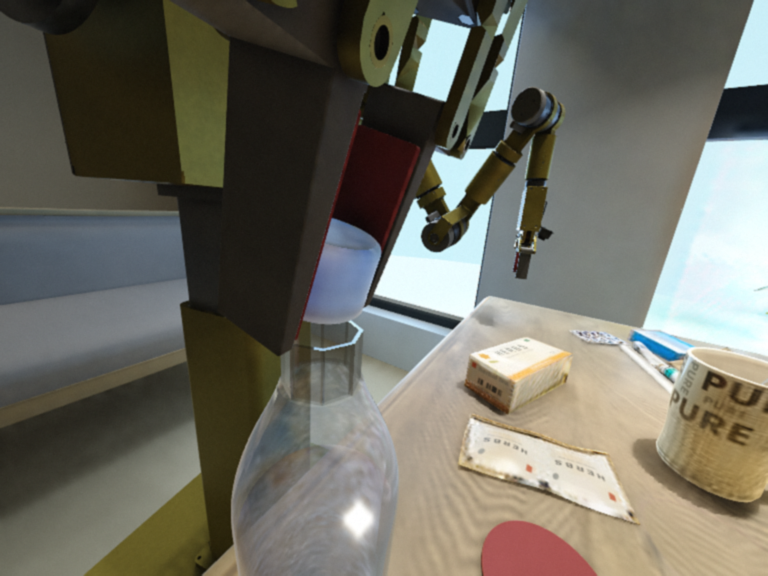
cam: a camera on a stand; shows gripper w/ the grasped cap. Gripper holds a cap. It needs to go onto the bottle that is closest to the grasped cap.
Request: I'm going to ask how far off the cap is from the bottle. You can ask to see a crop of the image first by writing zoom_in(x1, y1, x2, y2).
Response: zoom_in(190, 190, 400, 400)
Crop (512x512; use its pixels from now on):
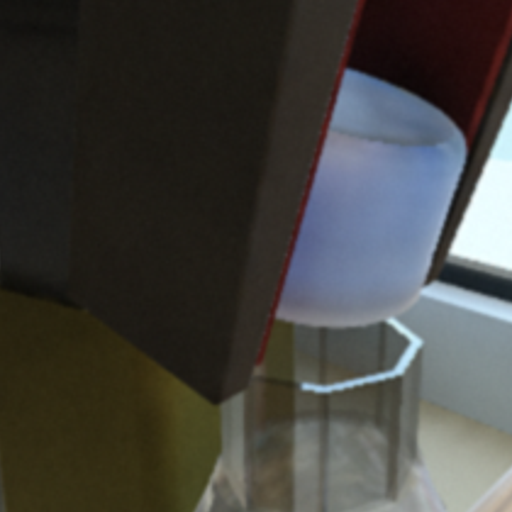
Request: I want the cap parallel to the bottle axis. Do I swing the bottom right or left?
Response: right
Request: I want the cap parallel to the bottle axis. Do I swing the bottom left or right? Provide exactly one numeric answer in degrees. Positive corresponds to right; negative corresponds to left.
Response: 13
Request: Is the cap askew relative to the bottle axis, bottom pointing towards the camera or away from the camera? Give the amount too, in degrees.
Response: away, 12°
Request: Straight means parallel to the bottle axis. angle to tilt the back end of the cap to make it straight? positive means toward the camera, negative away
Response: -12°
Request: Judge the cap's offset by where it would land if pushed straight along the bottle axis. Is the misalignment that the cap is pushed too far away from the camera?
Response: Yes
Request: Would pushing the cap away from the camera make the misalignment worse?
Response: Yes
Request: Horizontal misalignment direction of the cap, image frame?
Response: left
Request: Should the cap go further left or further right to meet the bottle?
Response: right
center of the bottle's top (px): (323, 343)
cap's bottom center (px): (303, 258)
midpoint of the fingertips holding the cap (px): (290, 266)
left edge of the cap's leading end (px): (174, 232)
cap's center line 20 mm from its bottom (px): (342, 117)
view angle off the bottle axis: 65°
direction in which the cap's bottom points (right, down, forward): [-0.33, 0.86, 0.40]
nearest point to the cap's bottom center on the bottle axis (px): (325, 263)
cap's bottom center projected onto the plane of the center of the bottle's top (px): (302, 337)
